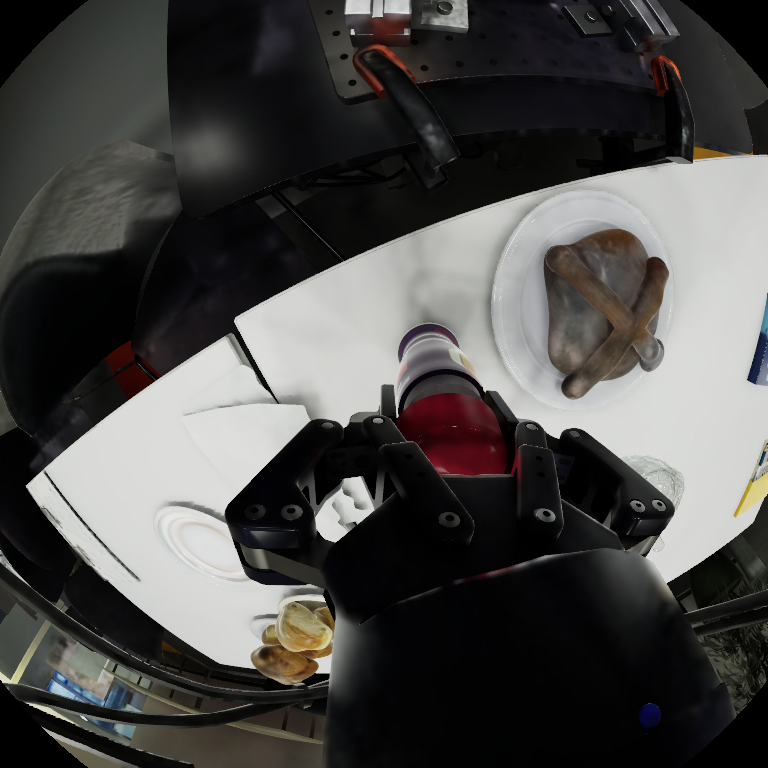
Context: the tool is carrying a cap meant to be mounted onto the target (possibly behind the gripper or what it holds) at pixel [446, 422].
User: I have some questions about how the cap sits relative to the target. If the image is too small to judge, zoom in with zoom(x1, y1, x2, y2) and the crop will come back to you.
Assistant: zoom(350, 350, 520, 520)
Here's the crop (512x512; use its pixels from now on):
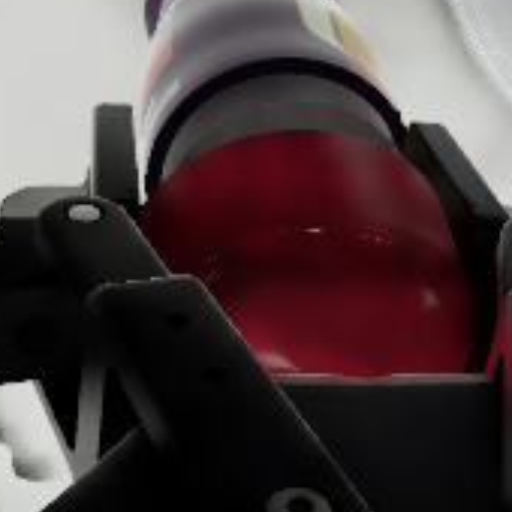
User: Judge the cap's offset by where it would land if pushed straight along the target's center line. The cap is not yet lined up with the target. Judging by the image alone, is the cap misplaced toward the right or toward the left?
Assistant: Toward the left
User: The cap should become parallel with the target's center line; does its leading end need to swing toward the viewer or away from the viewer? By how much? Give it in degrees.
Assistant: Away, 8 degrees
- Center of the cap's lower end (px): [285, 265]
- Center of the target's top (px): [289, 217]
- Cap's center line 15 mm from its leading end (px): [298, 335]
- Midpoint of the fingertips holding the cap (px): [265, 155]
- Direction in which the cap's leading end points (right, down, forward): [0.02, -0.53, 0.85]
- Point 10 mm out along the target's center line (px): [297, 250]
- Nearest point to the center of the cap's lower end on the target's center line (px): [300, 263]
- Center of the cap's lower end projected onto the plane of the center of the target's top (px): [275, 219]
